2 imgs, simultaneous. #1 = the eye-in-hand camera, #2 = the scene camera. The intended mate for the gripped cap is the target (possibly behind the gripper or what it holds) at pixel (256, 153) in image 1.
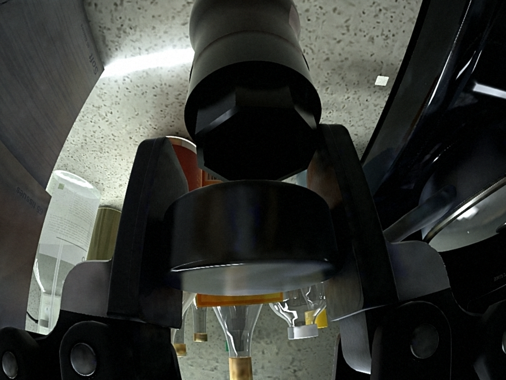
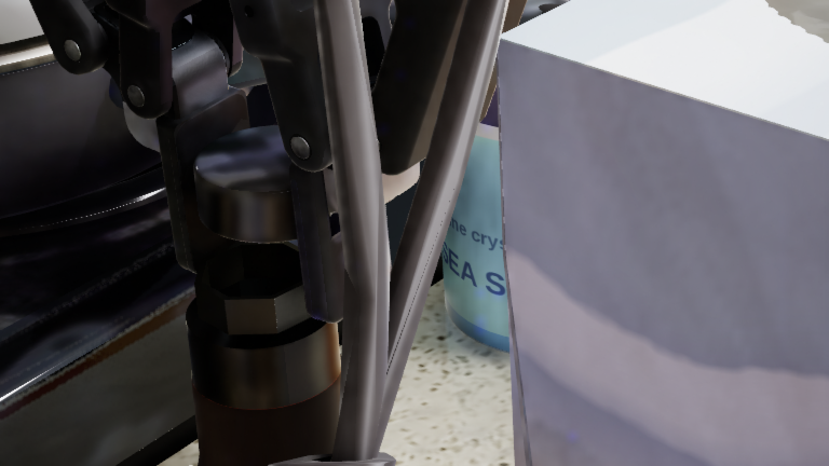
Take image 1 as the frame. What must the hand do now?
Shift the gripped cap 2.9 mm right and 4.6 mm towards the camera. Then guide it straight on.
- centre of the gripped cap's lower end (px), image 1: (247, 222)
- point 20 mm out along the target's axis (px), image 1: (264, 244)
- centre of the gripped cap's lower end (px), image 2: (275, 208)
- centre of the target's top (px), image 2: (256, 269)
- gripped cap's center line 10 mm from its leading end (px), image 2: (271, 166)
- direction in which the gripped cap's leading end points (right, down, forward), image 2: [0.05, 0.88, 0.47]
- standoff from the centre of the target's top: 13.5 mm
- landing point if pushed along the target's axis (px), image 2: (280, 264)
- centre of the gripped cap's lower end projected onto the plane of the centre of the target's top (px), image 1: (244, 167)
